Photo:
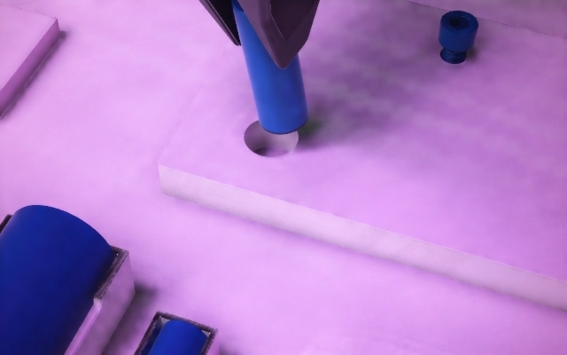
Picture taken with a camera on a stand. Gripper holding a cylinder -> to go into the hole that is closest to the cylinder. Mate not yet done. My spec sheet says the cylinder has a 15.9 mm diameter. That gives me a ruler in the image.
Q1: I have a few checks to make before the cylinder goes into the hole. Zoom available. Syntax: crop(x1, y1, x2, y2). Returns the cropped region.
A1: crop(200, 60, 360, 220)
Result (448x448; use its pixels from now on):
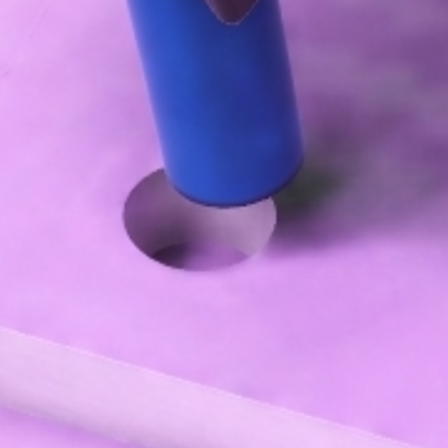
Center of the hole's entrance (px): [199, 214]
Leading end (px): [235, 158]
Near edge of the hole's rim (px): [198, 270]
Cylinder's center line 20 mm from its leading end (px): [208, 30]
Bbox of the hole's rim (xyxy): [124, 160, 274, 269]
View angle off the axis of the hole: 44 degrees
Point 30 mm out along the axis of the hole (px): [200, 19]
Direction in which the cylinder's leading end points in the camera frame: [0.14, 0.64, 0.75]
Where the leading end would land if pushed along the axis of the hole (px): [234, 215]
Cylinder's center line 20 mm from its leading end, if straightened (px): [237, 26]
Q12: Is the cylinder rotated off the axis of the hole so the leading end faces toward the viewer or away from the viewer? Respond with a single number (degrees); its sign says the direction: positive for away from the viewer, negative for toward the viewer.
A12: 1
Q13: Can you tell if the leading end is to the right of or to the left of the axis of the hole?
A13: Right
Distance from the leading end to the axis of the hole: 4.0 mm
